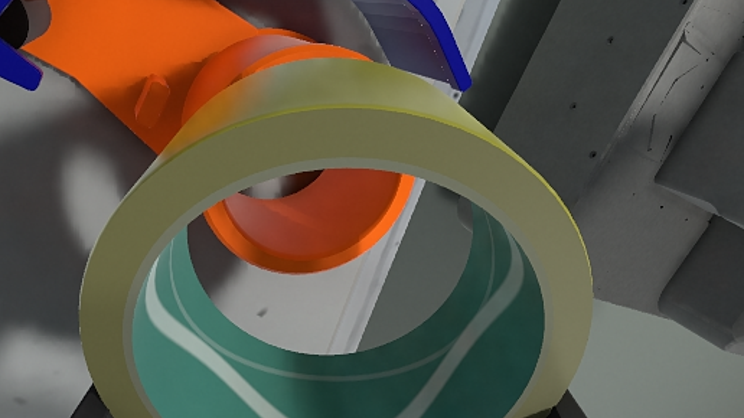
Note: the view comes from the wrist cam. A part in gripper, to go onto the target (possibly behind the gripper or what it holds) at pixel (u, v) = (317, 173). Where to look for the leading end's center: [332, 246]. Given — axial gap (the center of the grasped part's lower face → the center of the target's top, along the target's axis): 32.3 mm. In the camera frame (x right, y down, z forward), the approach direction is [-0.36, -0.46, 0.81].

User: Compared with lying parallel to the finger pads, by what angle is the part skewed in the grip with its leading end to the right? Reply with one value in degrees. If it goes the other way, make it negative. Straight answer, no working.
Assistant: 0
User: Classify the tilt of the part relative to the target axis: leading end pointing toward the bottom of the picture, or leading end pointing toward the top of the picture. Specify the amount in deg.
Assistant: Up, 1°
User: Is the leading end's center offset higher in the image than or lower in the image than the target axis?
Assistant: Lower
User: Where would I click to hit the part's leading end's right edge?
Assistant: [504, 243]
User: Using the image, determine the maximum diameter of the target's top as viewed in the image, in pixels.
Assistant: 236 px
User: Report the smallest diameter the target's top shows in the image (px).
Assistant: 213 px
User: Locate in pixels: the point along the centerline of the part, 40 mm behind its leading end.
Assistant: [340, 343]
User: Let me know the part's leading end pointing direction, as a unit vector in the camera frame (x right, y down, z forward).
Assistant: [-0.05, -0.52, 0.85]
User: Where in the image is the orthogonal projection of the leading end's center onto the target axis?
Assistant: [357, 211]
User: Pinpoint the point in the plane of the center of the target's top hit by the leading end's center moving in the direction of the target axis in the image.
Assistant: [296, 203]
